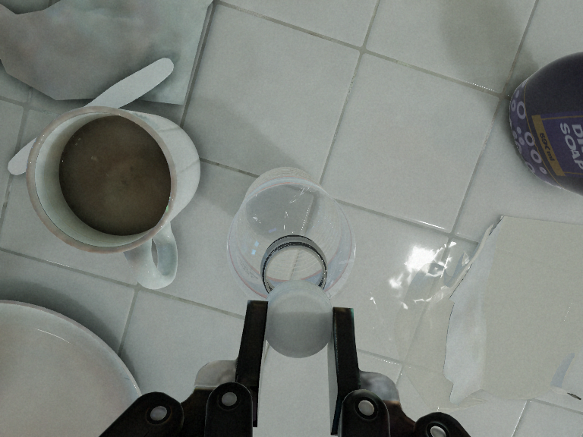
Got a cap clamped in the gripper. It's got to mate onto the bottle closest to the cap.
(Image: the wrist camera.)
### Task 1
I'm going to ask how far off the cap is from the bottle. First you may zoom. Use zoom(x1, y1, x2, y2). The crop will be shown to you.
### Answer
zoom(230, 200, 400, 370)
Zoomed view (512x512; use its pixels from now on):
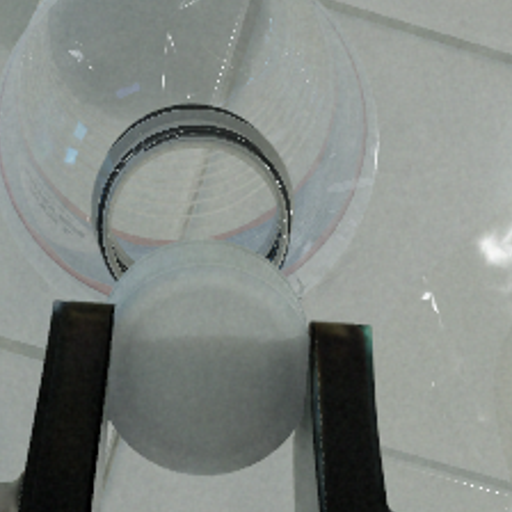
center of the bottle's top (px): (195, 231)
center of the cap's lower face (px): (202, 341)
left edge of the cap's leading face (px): (98, 354)
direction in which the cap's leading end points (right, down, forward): [-0.01, -0.10, 0.99]
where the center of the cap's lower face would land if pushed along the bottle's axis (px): (199, 312)
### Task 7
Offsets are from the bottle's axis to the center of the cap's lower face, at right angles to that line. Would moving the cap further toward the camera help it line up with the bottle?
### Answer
Yes
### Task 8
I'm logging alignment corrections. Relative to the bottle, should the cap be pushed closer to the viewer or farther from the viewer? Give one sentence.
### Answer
It should be pushed closer to the viewer.
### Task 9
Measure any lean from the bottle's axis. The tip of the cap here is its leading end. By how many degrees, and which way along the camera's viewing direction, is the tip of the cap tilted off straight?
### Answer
4° away from the camera
